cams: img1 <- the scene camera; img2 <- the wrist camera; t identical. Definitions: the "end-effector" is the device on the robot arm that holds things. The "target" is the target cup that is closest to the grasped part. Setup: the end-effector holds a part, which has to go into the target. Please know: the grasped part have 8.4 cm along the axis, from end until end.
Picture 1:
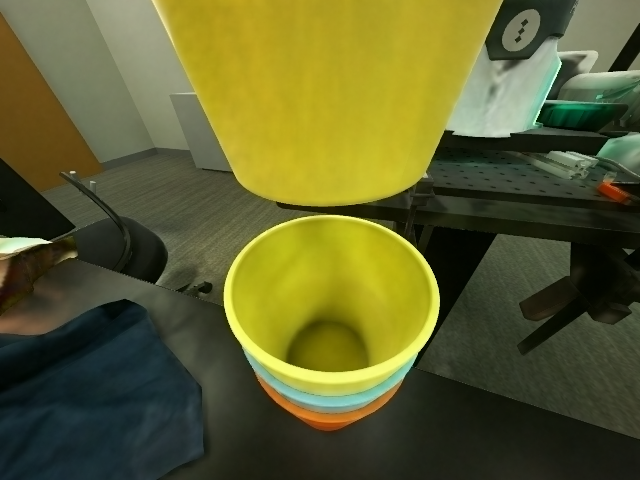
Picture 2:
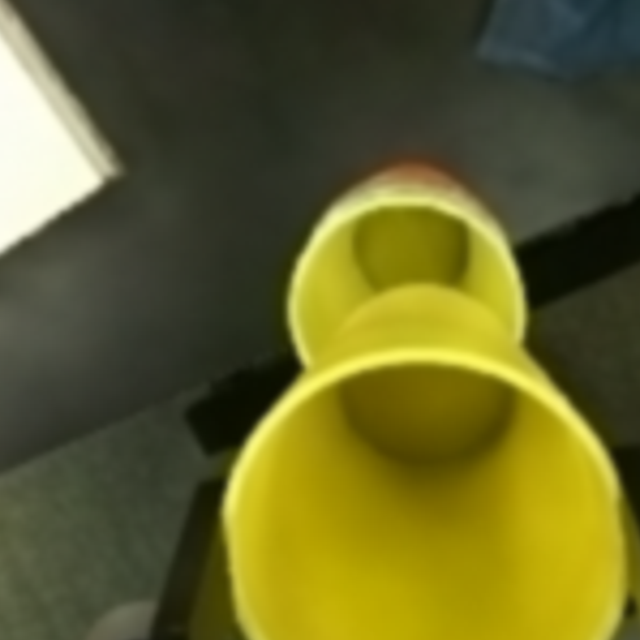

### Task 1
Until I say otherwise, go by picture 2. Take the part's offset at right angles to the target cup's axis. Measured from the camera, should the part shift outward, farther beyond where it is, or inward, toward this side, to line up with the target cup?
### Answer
Inward

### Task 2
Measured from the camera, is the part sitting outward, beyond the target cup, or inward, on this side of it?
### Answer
Outward

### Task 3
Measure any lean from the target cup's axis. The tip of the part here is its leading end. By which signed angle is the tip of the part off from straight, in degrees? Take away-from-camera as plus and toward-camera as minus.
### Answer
+2°

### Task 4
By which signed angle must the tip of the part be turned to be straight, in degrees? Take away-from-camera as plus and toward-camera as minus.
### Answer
-2°

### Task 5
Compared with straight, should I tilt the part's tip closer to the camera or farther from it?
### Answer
Closer to the camera.

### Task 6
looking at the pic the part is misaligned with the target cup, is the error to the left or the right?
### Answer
to the right

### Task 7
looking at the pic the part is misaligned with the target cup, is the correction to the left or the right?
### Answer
to the left
